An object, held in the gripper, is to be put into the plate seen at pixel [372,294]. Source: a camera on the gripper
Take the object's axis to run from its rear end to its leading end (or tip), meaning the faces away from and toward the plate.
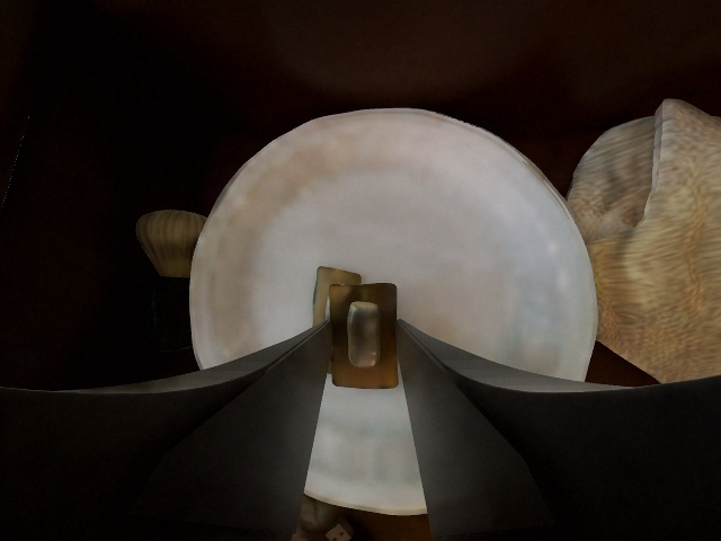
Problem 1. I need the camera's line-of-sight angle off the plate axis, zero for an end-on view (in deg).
4

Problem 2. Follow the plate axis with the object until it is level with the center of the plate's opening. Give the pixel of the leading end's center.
[366, 331]

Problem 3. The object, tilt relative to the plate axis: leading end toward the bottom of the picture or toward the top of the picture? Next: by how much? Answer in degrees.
Can't tell exactly from this view: somewhere between 42 degrees up and 9 degrees up. A closer look or another angle would help.

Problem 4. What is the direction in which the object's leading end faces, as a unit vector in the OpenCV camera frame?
[0.04, -0.17, 0.98]

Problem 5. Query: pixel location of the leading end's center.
[362, 337]

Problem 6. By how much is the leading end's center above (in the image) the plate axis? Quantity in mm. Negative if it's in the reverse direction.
-23.2

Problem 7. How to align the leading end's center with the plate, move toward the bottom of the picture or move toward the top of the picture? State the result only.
up

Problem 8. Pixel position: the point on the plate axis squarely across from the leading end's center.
[369, 293]

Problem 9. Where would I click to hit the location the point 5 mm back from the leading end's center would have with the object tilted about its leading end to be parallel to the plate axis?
[361, 338]

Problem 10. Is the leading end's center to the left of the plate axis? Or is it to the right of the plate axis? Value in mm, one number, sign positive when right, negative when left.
-3.6

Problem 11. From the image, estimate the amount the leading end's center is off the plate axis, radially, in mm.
23.5
